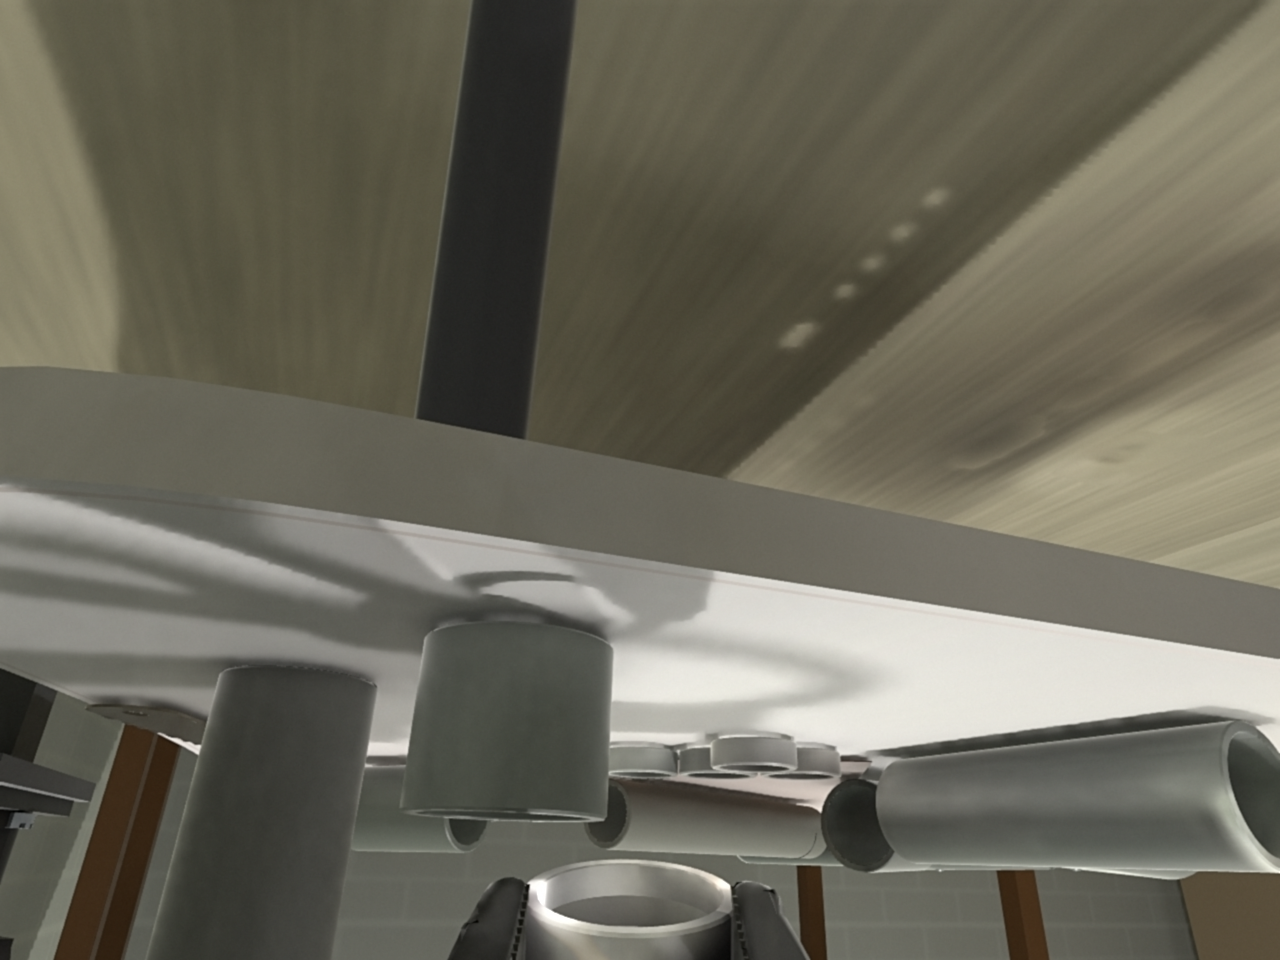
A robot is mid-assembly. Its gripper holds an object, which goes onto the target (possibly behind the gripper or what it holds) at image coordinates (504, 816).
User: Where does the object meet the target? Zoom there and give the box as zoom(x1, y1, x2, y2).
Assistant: zoom(300, 240, 1020, 960)
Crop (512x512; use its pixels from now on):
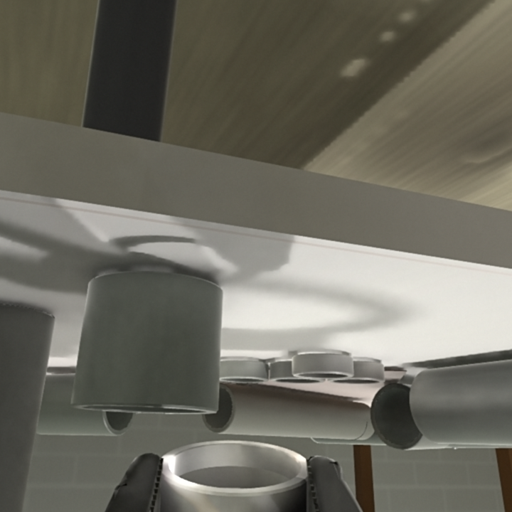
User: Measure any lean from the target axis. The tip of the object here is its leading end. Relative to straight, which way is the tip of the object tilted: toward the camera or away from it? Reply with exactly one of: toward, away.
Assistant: toward
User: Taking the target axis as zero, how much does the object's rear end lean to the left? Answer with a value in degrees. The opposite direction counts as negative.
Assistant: -1.4
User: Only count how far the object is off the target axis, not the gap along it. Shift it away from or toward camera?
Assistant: Away
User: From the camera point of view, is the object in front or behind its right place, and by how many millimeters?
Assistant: In front, 3 mm
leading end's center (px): [234, 463]
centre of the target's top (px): [145, 410]
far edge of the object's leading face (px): [230, 439]
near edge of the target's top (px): [139, 406]
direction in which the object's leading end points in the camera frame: [0.03, -0.98, 0.18]
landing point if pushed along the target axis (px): [236, 412]
